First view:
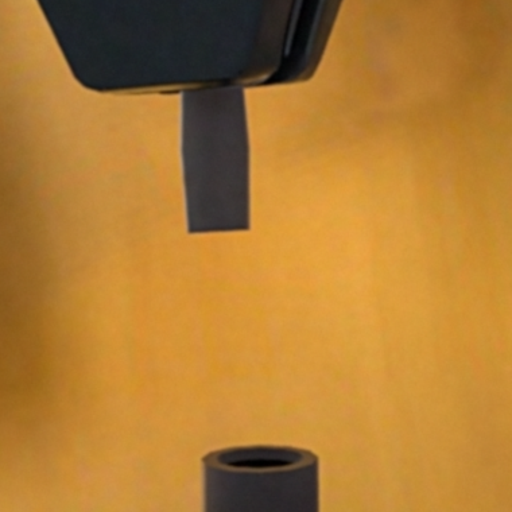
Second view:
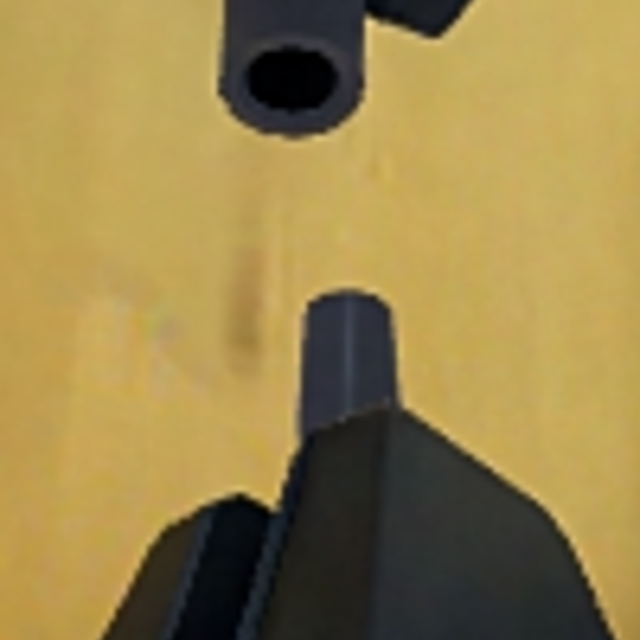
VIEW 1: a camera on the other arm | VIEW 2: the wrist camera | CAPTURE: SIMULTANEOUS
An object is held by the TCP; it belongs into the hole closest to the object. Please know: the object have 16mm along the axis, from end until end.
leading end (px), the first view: (218,232)
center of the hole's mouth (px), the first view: (259,459)
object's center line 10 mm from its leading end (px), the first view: (212,95)
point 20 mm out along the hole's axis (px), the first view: (260,182)
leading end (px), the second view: (348,314)
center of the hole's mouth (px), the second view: (292,86)
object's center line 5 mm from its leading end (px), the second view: (349,401)
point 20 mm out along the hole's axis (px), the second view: (278,372)
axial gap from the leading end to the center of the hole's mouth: 16.4 mm
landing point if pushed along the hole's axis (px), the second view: (351,86)
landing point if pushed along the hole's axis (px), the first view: (217,463)
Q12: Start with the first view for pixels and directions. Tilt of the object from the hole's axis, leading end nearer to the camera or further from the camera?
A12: nearer
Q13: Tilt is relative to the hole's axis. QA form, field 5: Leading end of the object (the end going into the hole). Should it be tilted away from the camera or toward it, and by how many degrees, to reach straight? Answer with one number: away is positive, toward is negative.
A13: 3.9°
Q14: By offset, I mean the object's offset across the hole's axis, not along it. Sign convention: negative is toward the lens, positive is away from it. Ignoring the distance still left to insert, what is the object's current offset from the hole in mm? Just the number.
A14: -1.5
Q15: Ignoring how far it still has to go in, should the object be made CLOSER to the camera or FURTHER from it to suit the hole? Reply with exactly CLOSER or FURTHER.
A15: FURTHER
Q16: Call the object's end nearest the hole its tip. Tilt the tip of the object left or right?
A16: Left
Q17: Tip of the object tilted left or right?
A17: Right
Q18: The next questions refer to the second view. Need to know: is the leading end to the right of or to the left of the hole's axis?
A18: right
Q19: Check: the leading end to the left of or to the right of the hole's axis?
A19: right
